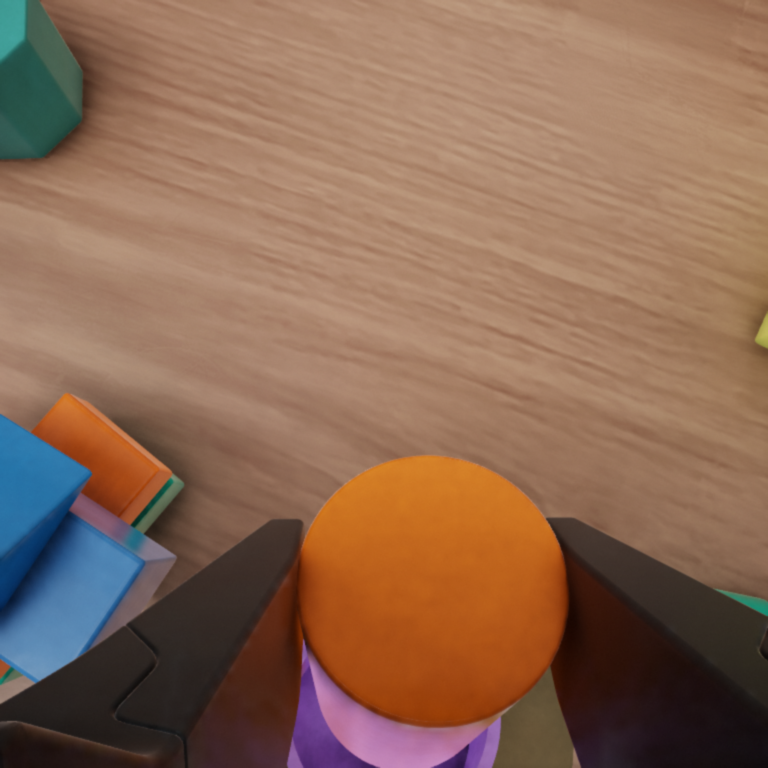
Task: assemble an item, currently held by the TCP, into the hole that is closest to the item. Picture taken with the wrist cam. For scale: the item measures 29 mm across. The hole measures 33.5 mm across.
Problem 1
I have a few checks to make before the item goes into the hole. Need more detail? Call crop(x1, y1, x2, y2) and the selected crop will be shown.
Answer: crop(230, 378, 620, 768)
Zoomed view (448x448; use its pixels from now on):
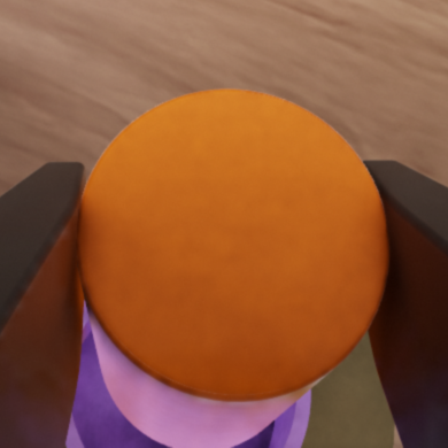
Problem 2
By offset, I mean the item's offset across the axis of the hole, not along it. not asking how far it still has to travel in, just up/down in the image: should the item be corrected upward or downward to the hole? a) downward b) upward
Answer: a
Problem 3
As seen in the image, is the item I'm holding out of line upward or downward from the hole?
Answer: upward
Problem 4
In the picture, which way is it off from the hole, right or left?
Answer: right
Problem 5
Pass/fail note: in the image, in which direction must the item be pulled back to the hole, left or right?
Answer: Left
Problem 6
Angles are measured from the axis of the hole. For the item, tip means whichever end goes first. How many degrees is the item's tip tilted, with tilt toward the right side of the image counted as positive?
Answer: 5°
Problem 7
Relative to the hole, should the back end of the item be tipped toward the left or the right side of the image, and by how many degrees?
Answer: Toward the right side, 5 degrees
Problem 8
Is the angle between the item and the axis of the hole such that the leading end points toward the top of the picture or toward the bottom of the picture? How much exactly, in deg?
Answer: 3° up
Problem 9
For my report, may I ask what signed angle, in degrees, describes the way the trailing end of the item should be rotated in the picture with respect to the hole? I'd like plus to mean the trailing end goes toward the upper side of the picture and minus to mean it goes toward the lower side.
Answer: +3°
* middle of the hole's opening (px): [184, 382]
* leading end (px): [199, 342]
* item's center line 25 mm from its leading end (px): [210, 308]
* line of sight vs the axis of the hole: 13°
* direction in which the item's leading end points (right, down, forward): [-0.03, 0.46, 0.89]
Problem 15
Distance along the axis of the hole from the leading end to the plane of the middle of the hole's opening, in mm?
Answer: Hard to tell from nearly end-on: roughly 0 to 10 mm. A side view would settle it.
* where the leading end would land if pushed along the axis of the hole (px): [193, 351]
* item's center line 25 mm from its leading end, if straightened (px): [228, 298]
